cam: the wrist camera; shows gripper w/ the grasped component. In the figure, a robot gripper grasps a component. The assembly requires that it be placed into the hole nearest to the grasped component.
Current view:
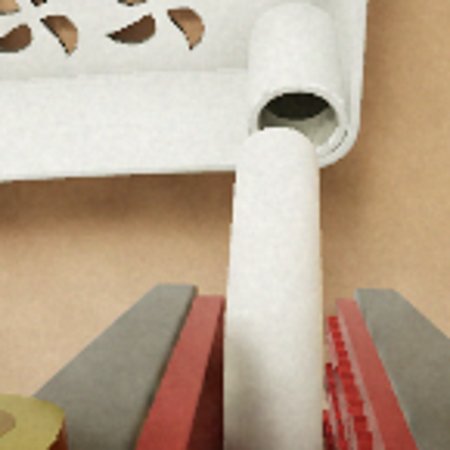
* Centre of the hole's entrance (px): (298, 124)
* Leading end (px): (277, 159)
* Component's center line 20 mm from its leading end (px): (275, 242)
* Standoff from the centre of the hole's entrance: 8.5 mm
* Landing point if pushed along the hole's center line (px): (277, 125)
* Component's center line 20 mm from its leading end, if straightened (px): (278, 251)
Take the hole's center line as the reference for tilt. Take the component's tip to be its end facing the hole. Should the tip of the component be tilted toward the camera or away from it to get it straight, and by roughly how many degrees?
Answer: Toward the camera, 5°
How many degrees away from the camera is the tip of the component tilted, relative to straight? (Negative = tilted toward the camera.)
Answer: 5°
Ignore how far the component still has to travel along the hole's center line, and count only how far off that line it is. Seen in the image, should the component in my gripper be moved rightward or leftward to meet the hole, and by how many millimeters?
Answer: Rightward, 3.2 mm
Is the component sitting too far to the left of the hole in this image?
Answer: Yes
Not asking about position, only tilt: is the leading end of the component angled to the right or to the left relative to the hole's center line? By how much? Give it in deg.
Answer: 1° right
